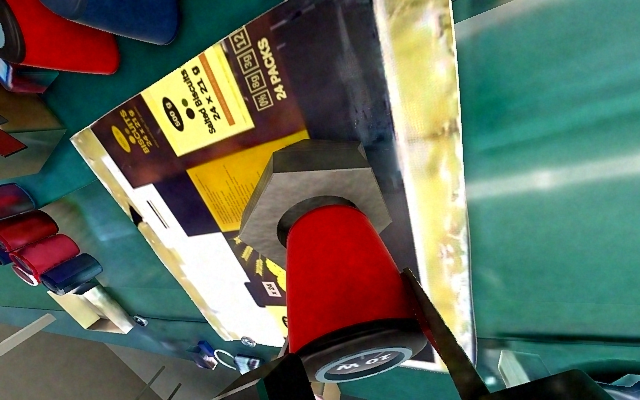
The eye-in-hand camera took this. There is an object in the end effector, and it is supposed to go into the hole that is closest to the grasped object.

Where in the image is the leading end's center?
(329, 237)
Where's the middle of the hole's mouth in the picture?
(320, 229)
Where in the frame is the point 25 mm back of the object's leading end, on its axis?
(336, 261)
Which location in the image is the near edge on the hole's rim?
(311, 197)
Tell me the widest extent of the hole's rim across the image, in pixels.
87
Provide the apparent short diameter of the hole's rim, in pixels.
58
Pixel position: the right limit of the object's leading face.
(370, 226)
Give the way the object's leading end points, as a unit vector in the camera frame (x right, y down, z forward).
[-0.16, -0.59, 0.79]
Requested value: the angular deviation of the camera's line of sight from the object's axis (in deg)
49
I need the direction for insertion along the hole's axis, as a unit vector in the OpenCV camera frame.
[-0.18, -0.63, 0.75]
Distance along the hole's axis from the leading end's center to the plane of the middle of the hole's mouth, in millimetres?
10.0 mm
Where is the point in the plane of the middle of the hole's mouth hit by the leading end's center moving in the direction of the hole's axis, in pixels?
(327, 228)
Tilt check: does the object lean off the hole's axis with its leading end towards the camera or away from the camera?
Away
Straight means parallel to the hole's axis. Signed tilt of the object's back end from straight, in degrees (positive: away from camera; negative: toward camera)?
-3°
